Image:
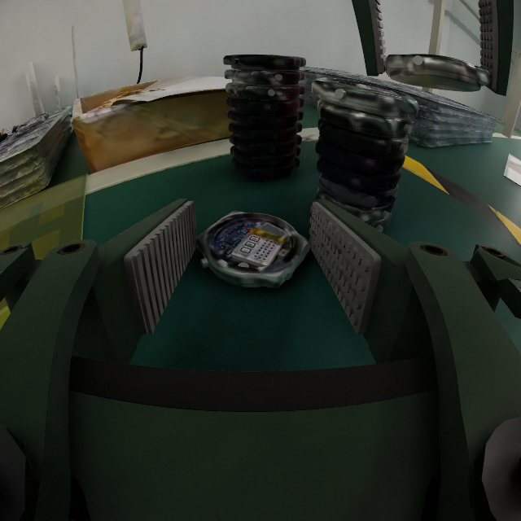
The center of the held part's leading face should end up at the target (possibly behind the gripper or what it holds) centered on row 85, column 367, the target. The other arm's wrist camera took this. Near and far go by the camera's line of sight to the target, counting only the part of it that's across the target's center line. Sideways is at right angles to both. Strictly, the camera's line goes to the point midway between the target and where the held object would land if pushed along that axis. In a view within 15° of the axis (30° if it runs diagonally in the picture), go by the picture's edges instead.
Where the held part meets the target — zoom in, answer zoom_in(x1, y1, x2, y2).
zoom_in(221, 0, 521, 300)
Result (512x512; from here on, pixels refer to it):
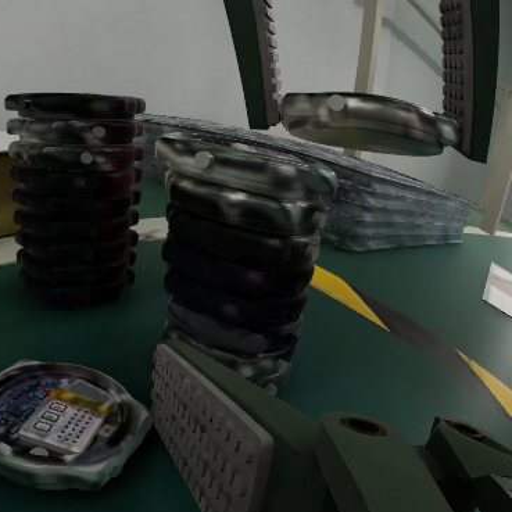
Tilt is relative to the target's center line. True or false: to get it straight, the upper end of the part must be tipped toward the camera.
True
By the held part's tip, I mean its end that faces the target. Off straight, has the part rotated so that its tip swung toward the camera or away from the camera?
Toward the camera
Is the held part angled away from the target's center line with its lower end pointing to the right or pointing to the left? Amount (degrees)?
Right, 10.6°
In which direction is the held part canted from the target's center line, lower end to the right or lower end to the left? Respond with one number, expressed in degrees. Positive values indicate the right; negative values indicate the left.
10.6
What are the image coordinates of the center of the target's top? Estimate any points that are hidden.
(249, 145)
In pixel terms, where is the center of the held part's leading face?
(366, 143)
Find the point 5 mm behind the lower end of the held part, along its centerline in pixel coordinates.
(365, 125)
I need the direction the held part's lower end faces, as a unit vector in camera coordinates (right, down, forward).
[0.07, 0.86, 0.51]
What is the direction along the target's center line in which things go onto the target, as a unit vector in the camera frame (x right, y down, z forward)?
[-0.02, 0.73, 0.68]
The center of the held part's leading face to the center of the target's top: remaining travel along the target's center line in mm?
9.4 mm
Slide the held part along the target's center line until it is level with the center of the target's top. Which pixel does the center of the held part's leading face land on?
(359, 174)
